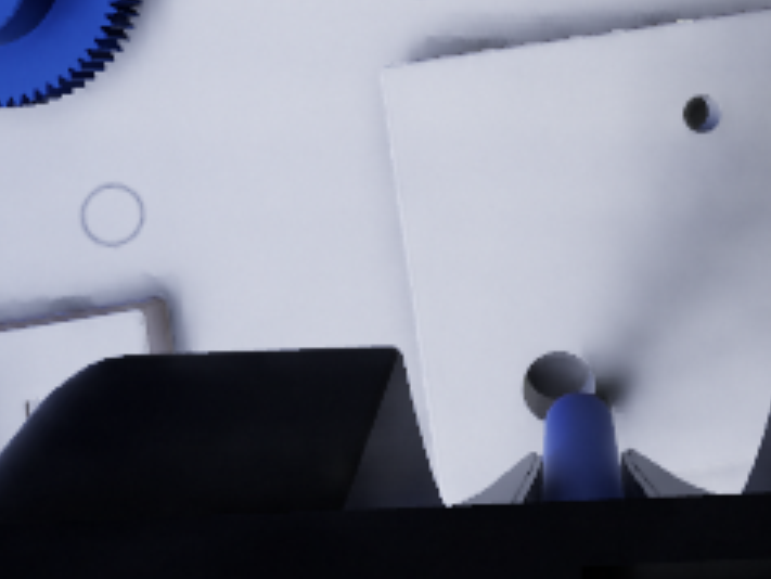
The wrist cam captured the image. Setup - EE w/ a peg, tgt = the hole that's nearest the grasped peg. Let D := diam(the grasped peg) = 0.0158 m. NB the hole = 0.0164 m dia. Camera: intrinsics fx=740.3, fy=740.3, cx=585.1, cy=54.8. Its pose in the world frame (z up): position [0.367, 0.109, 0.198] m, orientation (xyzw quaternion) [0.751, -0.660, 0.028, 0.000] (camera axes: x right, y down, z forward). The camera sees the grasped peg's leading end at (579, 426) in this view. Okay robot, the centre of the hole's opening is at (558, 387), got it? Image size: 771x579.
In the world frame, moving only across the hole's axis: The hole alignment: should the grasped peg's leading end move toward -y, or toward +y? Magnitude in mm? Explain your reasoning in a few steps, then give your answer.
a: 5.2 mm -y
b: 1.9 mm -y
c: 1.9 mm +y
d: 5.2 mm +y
Move to the right ≈ -4.3 mm, along [0.17, -0.98, 0.00]
Move away from the viewer ≈ -6.0 mm, along [-0.98, -0.17, 0.00]
y: -4.3 × -0.98 + -6.0 × -0.17 = 5.2 mm
So: d
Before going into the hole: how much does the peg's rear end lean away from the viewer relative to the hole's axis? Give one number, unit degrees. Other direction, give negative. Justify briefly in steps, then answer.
Leading end at (579, 426)
20 mm back along its center line: (581, 472)
If it were straight, that would be at (582, 472)
The difference has a component of 0.7 px toward the viewer
At about 5.11 px/mm, that's 0.7 / 5.11 = 0.1 mm
Its rear end leans asin(0.1 / 20) = 0° that way
So: 0
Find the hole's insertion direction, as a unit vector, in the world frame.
[0.00, 0.00, -1.00]
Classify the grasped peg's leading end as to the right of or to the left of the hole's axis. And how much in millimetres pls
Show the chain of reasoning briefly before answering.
Leading end at (579, 426), hole at (558, 387)
Gap along the axis ≈ 7.1 mm
Pushed straight in, it lands at (578, 412)
Its miss has a component of 18.4 px to the right
Scale that way ≈ 4.24 px/mm
Offset = 18.4 / 4.24 = 4.3 mm
So: right, 4.3 mm
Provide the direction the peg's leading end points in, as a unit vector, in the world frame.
[0.00, -0.01, -1.00]
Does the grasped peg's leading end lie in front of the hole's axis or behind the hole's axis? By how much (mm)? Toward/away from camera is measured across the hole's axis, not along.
behind, 6.0 mm
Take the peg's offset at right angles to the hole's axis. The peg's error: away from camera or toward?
Away from the camera.
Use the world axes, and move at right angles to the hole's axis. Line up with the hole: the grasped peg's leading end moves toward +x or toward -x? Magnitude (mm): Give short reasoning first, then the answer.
Move to the right ≈ -4.3 mm, along [0.17, -0.98, 0.00]
Move away from the viewer ≈ -6.0 mm, along [-0.98, -0.17, 0.00]
x: -4.3 × 0.17 + -6.0 × -0.98 = 5.1 mm
So: +x, 5.1 mm
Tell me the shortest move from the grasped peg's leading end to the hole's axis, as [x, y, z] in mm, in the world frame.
[5.2, 5.3, 0.0]
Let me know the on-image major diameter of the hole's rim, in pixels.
73 px
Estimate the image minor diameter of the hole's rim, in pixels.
70 px
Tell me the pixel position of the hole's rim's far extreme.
(560, 424)
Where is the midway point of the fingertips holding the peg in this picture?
(579, 471)
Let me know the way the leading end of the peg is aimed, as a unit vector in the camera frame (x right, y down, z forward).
[-0.03, 0.04, 1.00]
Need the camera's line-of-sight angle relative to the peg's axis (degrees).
24°
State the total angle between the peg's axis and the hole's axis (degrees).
1°
